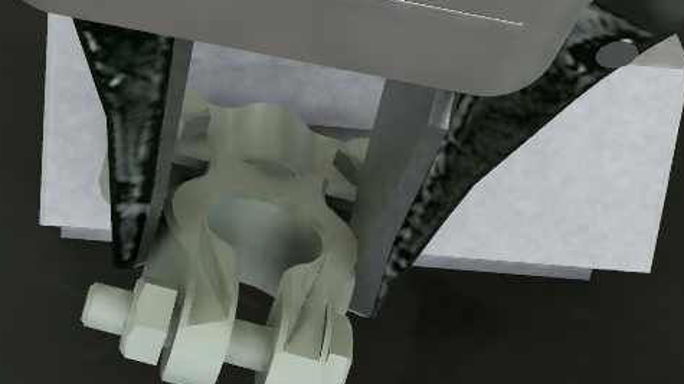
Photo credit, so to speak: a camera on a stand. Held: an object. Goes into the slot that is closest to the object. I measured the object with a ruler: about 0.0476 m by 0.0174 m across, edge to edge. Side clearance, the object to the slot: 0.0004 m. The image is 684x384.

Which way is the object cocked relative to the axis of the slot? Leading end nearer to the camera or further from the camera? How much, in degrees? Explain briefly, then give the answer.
Leading end at x=261, y=149
50 mm back along its center line: x=249, y=319
If it were straight, that would be at x=255, y=316
The difference has a component of 2.8 px further from the camera
At about 6.47 px/mm, that's 2.8 / 6.47 = 0.4 mm
Its back end leans asin(0.4 / 50) = 0° that way
=> 0°

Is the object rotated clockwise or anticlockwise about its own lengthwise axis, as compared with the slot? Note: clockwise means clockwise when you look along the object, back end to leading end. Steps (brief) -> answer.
Across its leading end, its midline runs from x=138, y=114 to x=382, y=183
Matched to the slot, that would run from x=134, y=137 to x=388, y=160
So it's rolled about 12° clockwise
=> clockwise

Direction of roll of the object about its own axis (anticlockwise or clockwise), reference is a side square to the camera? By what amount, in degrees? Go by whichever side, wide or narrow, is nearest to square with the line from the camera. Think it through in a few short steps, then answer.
Across its leading end, its midline runs from x=138, y=114 to x=382, y=183
Square to the camera, that would run from x=133, y=140 to x=388, y=158
So it's rolled about 13° clockwise
=> clockwise, 13°

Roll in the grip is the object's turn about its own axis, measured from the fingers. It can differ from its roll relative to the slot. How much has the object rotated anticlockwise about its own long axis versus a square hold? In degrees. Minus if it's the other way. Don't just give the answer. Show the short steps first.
Across its leading end, its midline runs from x=138, y=114 to x=382, y=183
Square in the fingers, that would run from x=135, y=125 to x=386, y=172
So it's rolled about 6° clockwise
=> -6

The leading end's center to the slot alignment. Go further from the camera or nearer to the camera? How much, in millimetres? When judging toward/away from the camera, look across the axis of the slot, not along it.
further, 2.0 mm

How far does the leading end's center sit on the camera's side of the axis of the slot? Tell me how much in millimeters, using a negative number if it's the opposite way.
2.0

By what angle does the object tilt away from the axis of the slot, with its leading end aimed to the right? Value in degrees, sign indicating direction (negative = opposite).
1

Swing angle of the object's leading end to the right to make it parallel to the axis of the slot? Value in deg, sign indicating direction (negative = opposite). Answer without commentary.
-1

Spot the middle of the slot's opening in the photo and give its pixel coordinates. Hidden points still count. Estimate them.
x=307, y=118

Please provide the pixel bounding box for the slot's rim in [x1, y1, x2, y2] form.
[154, 54, 462, 180]

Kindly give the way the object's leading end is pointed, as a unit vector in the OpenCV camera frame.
[-0.03, -0.46, 0.89]

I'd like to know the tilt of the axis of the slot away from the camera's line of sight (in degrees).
25°

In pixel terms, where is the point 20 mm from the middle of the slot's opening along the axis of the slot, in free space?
x=308, y=174

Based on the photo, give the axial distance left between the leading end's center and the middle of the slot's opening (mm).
15.5 mm

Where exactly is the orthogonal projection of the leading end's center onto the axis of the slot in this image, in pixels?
x=307, y=161

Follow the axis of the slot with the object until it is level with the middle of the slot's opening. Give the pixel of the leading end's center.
x=263, y=107

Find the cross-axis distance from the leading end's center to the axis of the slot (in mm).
7.4 mm
